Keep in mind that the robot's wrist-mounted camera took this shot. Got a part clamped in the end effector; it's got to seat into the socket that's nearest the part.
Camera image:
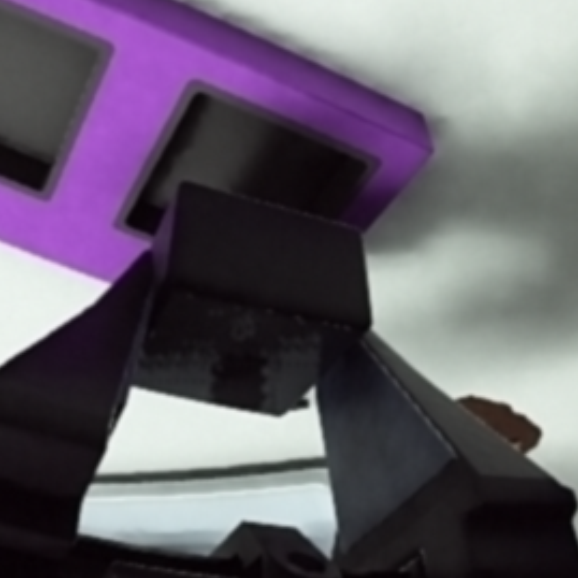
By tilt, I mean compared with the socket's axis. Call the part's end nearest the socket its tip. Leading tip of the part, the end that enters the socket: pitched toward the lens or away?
Toward the lens
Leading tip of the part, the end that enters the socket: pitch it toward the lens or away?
Away
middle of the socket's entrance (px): [240, 196]
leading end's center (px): [239, 262]
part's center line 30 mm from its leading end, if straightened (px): [234, 356]
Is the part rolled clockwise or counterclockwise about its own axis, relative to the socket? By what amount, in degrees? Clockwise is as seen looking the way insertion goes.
counterclockwise, 6°
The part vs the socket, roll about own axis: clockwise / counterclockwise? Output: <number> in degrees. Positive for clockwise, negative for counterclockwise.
-6
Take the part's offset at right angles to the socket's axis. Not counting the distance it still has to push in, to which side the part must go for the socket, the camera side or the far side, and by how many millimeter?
To the camera side, 8.2 mm.
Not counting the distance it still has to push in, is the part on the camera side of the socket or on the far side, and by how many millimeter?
On the far side, 8.2 mm.
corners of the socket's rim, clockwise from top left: [196, 89], [370, 164], [275, 280], [122, 224]
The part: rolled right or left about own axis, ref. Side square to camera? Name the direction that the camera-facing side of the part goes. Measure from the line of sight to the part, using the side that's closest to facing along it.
right
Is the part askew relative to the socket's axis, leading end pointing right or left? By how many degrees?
0°
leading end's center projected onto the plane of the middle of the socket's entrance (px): [241, 218]
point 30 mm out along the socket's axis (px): [236, 279]
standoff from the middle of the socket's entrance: 17.0 mm
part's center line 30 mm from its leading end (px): [235, 360]
